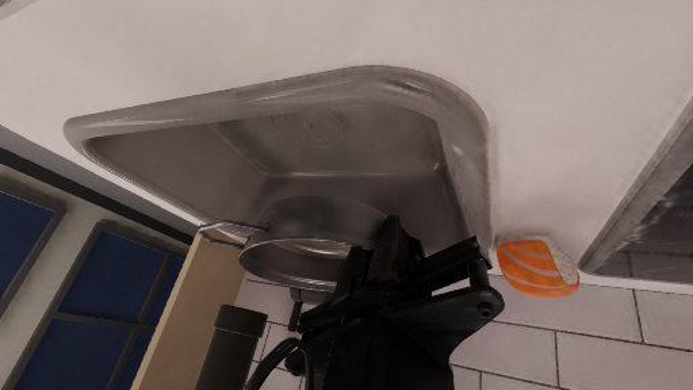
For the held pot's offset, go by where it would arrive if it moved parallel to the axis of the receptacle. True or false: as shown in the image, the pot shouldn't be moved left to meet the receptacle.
False
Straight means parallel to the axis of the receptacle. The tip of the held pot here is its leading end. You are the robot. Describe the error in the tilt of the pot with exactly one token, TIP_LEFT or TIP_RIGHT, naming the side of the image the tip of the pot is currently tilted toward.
TIP_LEFT
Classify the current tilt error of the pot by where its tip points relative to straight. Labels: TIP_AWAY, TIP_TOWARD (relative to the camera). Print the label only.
TIP_AWAY
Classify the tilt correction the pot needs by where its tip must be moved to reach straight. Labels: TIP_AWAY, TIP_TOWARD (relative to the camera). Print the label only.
TIP_TOWARD
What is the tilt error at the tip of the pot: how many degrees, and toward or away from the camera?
6.7° away from the camera
